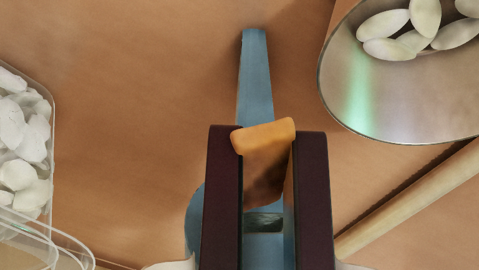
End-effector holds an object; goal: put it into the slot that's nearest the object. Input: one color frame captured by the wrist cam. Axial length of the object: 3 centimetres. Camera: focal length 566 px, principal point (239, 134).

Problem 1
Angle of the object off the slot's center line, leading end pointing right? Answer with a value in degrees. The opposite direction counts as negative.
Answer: 1

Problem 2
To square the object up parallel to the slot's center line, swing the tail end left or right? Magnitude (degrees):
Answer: 1 degree right

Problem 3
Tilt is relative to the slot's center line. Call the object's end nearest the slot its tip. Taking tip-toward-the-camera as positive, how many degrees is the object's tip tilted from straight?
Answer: -4 degrees

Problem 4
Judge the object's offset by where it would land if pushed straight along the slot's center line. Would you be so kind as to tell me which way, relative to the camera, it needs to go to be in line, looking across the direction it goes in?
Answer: Away from the camera

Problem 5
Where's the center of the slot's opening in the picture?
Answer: (259, 223)

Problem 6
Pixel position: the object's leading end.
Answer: (255, 202)

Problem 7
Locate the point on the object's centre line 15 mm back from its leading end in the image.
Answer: (259, 169)

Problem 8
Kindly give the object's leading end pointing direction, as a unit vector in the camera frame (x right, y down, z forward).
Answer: [-0.04, 0.55, 0.83]

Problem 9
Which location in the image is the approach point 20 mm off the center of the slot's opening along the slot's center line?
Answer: (267, 179)

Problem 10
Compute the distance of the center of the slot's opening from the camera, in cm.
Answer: 14.3 cm

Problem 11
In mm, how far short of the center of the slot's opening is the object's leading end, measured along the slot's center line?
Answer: 13.4 mm

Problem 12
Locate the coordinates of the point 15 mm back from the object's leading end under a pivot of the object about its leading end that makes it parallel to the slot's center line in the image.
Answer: (262, 165)

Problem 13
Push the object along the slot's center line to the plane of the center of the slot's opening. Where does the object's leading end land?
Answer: (250, 230)
